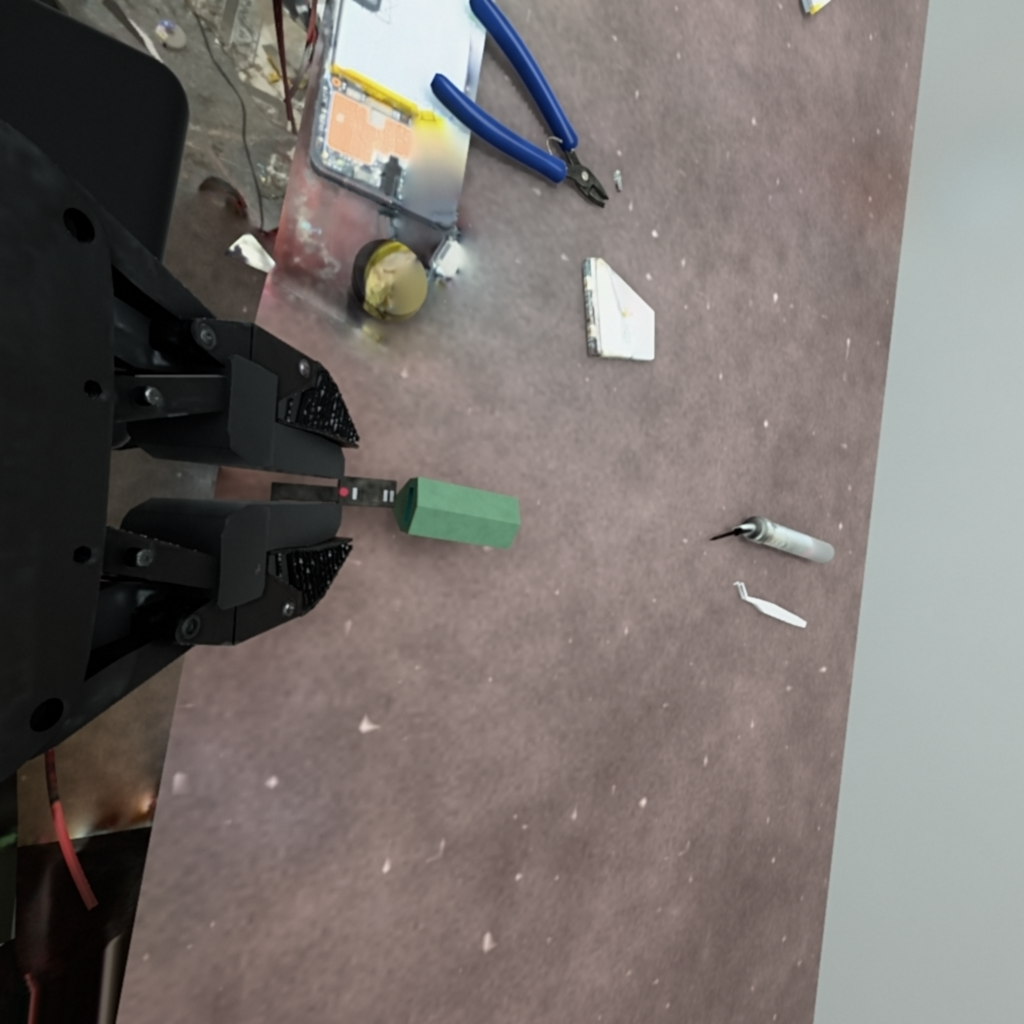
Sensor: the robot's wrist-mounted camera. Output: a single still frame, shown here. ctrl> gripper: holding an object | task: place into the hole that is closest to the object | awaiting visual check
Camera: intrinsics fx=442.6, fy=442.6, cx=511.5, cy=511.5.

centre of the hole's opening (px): [408, 504]
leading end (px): [394, 494]
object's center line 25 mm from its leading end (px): [340, 490]
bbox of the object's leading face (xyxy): [392, 480, 397, 507]
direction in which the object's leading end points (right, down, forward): [0.82, 0.05, 0.58]
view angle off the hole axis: 76°
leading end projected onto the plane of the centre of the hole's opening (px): [404, 496]
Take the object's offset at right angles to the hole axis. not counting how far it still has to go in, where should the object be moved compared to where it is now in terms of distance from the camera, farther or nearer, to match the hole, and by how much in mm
nearer, 11 mm
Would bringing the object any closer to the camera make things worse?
No
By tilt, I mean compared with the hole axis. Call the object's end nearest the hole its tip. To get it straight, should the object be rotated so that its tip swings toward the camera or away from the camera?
Toward the camera
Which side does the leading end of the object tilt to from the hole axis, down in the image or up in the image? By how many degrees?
up, 7°
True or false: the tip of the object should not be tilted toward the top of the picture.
True
